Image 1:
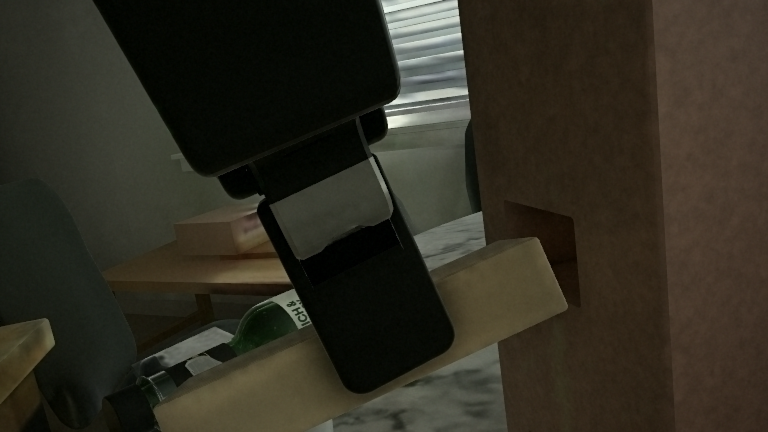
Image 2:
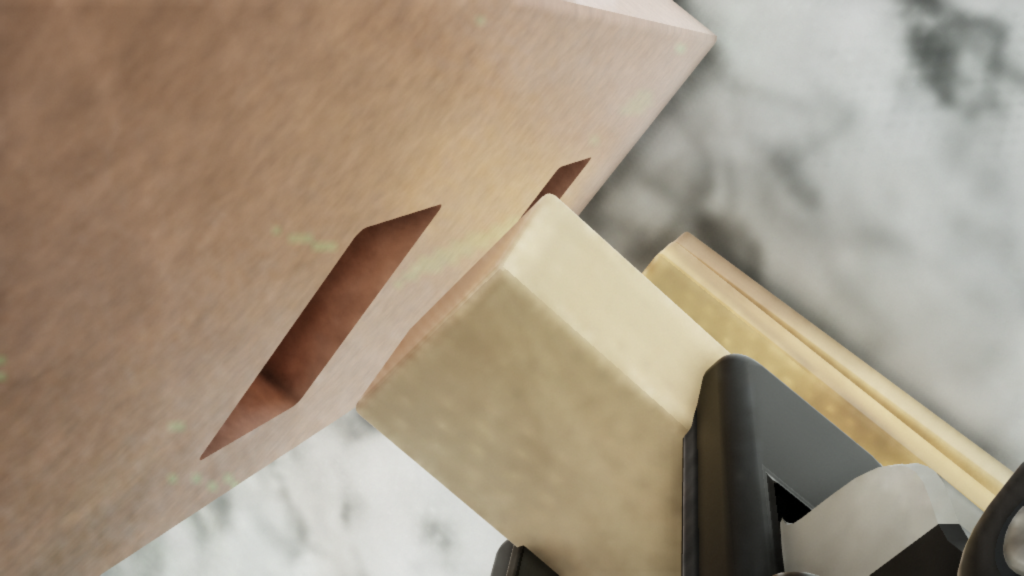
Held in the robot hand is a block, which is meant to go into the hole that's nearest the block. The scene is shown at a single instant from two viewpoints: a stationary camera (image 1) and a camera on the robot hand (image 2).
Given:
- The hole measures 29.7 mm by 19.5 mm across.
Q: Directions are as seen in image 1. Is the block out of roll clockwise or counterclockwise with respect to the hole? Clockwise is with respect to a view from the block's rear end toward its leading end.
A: counterclockwise
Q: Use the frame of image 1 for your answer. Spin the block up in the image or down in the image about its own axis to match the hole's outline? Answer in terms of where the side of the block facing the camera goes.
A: down
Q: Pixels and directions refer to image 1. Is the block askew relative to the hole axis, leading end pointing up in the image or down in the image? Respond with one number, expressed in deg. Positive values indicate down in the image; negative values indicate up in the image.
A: -10
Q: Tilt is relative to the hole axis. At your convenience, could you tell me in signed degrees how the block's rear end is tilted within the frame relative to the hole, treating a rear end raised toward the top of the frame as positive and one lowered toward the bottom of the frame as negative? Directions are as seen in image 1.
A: -10°
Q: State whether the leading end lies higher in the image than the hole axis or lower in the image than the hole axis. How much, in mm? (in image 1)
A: lower, 4.1 mm
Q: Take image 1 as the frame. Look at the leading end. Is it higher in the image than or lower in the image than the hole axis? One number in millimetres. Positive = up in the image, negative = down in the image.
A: -4.1
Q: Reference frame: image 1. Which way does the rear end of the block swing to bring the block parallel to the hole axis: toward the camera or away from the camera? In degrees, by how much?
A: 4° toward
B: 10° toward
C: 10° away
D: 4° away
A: B
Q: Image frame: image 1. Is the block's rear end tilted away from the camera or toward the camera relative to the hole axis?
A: away
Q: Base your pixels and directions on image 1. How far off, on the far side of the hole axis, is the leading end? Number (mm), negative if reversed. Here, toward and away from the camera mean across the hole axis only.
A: -10.1
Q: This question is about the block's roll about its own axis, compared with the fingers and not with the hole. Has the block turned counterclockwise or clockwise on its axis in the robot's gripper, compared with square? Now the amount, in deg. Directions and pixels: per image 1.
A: counterclockwise, 12°
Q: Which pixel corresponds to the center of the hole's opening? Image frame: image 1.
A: [538, 249]
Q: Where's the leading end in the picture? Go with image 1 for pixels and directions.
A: [531, 270]
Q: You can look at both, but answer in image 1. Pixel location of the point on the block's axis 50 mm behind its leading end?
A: [306, 372]
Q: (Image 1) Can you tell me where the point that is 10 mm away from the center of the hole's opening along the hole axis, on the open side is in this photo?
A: [499, 258]
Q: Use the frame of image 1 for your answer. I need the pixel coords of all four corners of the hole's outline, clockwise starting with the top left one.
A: [503, 199], [573, 217], [581, 309], [511, 274]
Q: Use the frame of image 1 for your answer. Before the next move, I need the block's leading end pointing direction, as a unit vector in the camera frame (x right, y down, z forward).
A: [0.91, -0.39, 0.10]
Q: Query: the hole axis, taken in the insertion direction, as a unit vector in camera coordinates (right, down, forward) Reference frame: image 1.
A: [0.95, -0.19, 0.25]
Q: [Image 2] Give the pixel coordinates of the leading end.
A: [448, 300]
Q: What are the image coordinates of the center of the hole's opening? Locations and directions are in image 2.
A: [324, 328]
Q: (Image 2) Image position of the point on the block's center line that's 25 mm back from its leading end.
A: [639, 466]
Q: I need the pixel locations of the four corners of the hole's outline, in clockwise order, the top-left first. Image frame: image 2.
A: [360, 229], [444, 203], [297, 403], [195, 463]
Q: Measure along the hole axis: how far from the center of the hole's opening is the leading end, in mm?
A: 8.2 mm
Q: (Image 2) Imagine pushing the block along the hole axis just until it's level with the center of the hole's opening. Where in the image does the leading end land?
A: [385, 245]
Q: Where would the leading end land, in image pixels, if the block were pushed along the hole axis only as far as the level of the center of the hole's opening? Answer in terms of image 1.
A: [566, 262]
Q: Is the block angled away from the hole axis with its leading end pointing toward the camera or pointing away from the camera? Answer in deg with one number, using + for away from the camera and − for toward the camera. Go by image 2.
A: -14
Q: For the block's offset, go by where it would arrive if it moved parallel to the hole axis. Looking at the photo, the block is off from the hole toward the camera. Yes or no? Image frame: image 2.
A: Yes
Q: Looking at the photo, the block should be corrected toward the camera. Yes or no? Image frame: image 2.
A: No
